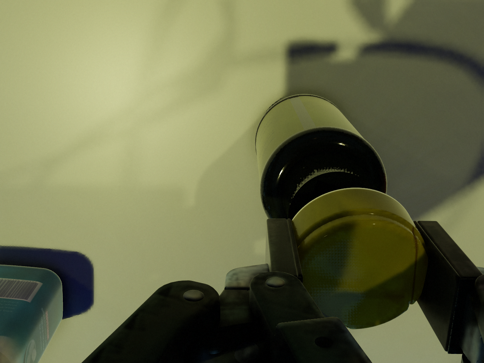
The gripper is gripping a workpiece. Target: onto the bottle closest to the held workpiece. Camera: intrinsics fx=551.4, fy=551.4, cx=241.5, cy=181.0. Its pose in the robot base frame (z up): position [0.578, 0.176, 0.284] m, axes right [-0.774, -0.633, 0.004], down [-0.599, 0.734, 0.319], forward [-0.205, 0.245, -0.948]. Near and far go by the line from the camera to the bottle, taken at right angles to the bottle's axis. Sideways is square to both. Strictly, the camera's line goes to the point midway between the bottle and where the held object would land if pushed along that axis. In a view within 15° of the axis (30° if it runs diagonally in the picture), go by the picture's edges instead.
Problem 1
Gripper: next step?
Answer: Tilt the workpiece's back end 4.3 deg right and 10.2 deg to the near side, pivoting on its leading end. Then guide it straight on.
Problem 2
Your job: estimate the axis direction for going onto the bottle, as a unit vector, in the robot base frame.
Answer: [0.00, 0.00, -1.00]
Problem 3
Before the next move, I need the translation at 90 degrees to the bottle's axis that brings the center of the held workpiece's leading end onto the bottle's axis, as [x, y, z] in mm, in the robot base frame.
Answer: [0.1, 0.6, 0.0]
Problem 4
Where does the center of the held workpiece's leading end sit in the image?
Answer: x=348, y=243
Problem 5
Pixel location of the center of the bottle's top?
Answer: x=334, y=216
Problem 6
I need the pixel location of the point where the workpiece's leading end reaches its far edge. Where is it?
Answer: x=369, y=289
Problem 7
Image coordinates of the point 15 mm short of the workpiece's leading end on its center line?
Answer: x=358, y=275
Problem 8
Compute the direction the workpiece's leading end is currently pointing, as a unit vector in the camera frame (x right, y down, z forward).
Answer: [-0.01, -0.49, 0.87]
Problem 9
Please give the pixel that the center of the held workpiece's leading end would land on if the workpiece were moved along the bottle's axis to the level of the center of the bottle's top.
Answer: x=336, y=215
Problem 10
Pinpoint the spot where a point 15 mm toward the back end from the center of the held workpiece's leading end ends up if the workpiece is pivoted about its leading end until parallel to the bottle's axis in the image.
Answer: x=358, y=266
